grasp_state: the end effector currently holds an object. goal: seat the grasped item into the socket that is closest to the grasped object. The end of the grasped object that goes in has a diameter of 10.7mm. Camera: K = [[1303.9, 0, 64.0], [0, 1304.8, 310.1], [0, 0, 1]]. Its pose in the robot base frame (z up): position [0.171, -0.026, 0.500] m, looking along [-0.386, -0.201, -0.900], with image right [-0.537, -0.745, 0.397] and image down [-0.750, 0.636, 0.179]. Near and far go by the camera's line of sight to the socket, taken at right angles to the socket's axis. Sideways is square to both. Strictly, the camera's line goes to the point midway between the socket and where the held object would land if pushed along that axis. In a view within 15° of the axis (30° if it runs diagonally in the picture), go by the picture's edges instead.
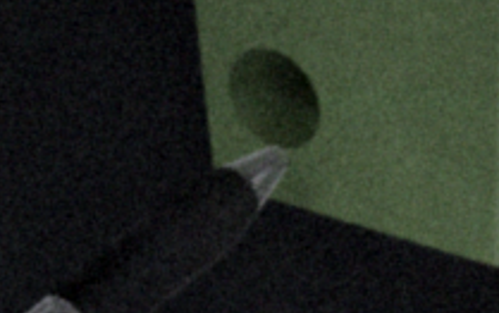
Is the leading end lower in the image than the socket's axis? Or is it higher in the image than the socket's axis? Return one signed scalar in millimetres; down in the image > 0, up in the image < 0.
6.8
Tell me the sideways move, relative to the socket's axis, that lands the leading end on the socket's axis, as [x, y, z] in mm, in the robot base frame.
[5.5, 0.5, -4.7]
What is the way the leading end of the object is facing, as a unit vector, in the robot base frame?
[-0.10, -0.98, -0.17]
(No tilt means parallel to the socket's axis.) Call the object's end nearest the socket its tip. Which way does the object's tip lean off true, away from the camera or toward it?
Toward
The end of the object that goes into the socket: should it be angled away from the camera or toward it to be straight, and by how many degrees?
Away from the camera, 9°
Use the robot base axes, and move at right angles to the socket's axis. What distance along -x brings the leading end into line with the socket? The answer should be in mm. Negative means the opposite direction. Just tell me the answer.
-5.5
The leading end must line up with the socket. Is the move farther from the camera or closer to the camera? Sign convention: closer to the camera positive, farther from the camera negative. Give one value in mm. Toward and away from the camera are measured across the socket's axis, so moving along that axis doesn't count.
-2.4
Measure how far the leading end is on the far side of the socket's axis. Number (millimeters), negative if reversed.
-2.4
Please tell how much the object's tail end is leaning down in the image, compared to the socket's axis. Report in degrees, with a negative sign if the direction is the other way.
1
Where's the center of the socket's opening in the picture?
[273, 99]
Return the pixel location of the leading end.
[279, 155]
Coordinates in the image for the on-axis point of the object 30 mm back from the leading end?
[127, 280]
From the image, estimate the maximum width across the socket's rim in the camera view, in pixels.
110 px
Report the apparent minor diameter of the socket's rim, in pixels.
79 px
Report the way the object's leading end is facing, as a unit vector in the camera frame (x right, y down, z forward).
[0.72, -0.58, 0.39]
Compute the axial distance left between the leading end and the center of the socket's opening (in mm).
7.8 mm
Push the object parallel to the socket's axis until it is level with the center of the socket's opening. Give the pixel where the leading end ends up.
[312, 130]
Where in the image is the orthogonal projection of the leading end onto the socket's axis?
[240, 124]
